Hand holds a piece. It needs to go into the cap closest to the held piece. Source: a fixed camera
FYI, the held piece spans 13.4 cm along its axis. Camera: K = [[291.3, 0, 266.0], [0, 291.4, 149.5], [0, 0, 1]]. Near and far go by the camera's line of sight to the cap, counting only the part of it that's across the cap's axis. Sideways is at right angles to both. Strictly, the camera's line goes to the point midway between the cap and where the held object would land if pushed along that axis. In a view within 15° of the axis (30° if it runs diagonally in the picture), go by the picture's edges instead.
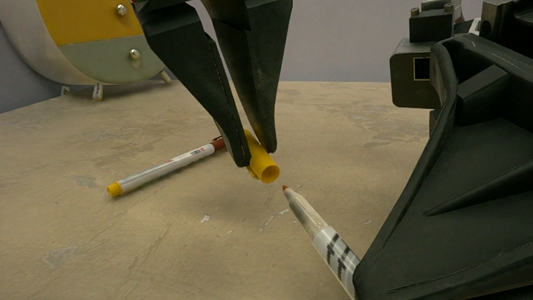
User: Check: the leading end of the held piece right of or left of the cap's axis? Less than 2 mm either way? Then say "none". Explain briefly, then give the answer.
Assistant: Leading end at (283, 185), cap at (270, 174)
Gap along the axis ≈ 9.2 mm
Pushed straight in, it lands at (275, 175)
Its miss has a component of 3.0 px right
Scale that way ≈ 2.03 px/mm
Offset = 3.0 / 2.03 = 1.5 mm
=> none

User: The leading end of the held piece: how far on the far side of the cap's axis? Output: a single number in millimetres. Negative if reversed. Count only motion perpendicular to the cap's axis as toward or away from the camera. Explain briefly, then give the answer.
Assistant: Leading end at (283, 185), cap at (270, 174)
Gap along the axis ≈ 9.2 mm
Pushed straight in, it lands at (275, 175)
Its miss has a component of 3.9 px away from the camera
Scale that way ≈ 1.5 px/mm
Offset = 3.9 / 1.5 = 2.6 mm
=> 2.6

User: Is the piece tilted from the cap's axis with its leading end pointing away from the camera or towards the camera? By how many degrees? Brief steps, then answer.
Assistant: If it were straight, the piece would be seen about 45° from end-on
It's seen about 45° from end-on
Its back end leans 45 - 45 = 0°
=> 0°

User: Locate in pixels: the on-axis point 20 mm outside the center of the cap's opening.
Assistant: (288, 198)

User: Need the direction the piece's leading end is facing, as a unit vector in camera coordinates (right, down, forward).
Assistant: [-0.40, -0.46, 0.79]

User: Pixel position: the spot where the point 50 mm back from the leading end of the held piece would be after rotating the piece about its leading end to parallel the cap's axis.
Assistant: (349, 269)

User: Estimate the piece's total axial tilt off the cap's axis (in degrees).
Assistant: 0°
